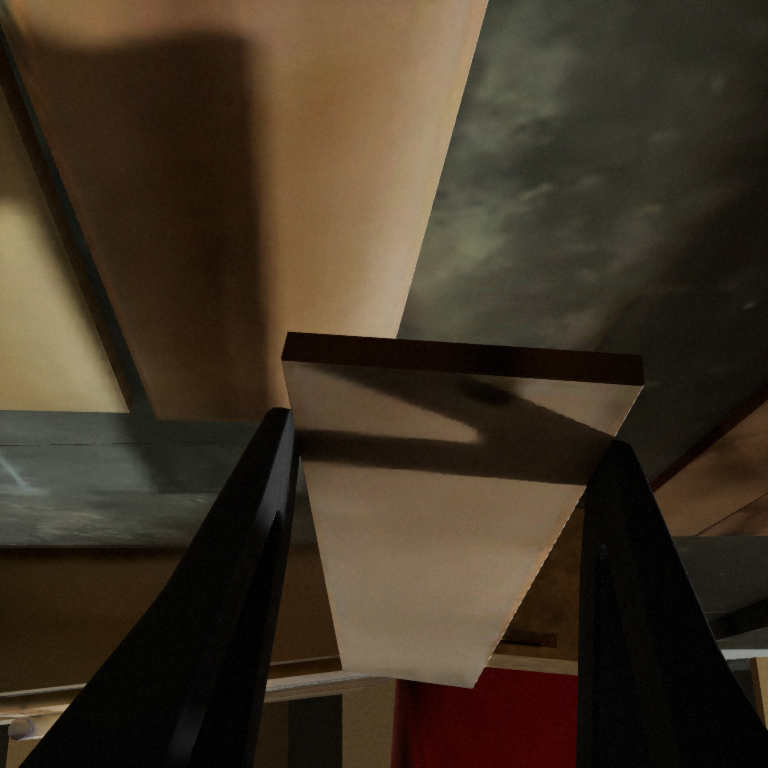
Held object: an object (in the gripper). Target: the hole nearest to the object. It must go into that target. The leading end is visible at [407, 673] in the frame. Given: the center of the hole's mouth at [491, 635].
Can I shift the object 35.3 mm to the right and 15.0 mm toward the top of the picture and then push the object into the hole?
No. Tilt the object's rear end 6° toward the bottom of the picture, pivoting on its leading end. Twist it 2° anticlockwise, as seen from its rear end. Then make that move, and slide it straight in.
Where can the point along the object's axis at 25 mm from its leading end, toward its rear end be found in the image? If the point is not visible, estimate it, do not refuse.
[409, 660]
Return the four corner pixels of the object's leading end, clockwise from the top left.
[344, 658], [473, 675], [472, 688], [342, 671]
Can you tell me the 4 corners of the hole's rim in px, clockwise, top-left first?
[427, 622], [556, 633], [557, 648], [427, 636]
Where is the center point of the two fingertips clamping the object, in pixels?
[445, 436]
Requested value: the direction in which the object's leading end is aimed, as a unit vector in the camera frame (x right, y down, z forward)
[0.00, 0.55, 0.84]
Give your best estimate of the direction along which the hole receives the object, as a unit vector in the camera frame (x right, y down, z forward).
[0.01, 0.46, 0.89]
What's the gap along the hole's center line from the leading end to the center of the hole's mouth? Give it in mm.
Hard to tell from nearly end-on: roughly 0 to 25 mm. A side view would settle it.
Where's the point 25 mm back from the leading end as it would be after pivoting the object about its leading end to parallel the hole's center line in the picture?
[409, 668]
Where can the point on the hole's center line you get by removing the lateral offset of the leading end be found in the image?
[492, 634]
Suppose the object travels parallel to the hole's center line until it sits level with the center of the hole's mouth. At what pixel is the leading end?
[407, 673]
